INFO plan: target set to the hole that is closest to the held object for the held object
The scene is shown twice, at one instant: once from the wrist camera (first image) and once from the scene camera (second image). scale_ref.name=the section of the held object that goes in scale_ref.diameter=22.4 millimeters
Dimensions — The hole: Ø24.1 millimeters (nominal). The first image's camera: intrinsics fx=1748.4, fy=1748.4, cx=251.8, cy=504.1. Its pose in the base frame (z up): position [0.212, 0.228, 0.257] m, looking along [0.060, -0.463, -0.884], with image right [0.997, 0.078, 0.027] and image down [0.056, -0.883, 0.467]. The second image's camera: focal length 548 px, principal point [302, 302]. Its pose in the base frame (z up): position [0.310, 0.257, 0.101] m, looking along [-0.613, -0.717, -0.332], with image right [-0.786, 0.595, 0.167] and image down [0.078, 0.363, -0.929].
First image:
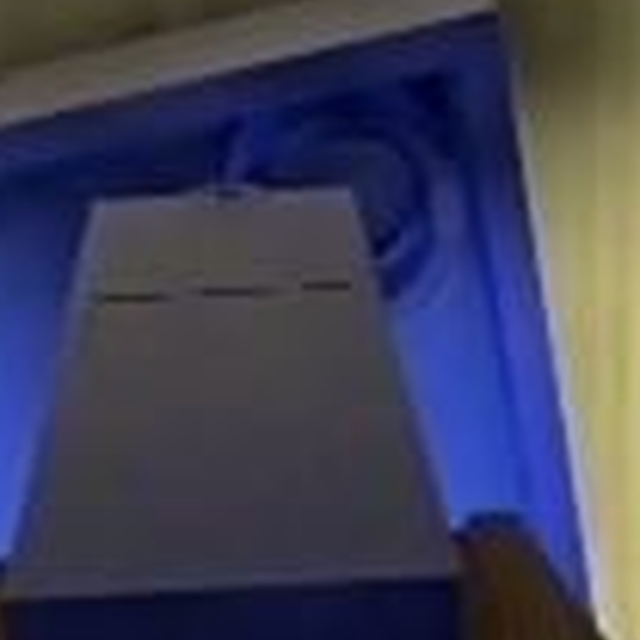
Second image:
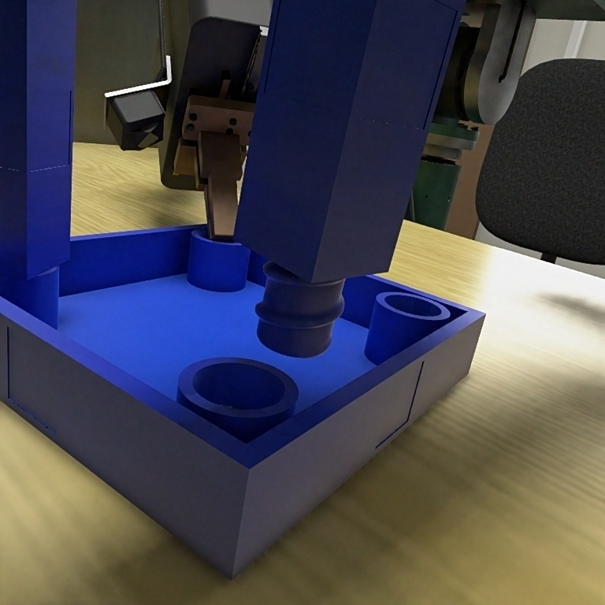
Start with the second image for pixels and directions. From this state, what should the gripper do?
Swing the held object's rear end 2.5° to the left and 2.3° further from the camera, pivoting on its leading end. Move the held object 0.012 m to the left and 0.011 m nearer to the camera. Then slide it straight in.
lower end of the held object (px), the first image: [226, 255]
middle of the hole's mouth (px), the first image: [348, 228]
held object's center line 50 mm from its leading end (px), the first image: [230, 391]
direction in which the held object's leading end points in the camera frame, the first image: [-0.02, -0.41, 0.91]
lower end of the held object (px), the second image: [292, 340]
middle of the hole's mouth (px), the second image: [239, 384]
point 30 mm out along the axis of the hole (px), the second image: [255, 276]
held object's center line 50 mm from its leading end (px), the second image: [333, 159]
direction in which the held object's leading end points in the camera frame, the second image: [-0.21, 0.91, 0.37]
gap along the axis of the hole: 0.010 m
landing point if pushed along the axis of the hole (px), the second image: [286, 372]
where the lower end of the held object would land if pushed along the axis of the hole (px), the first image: [225, 231]
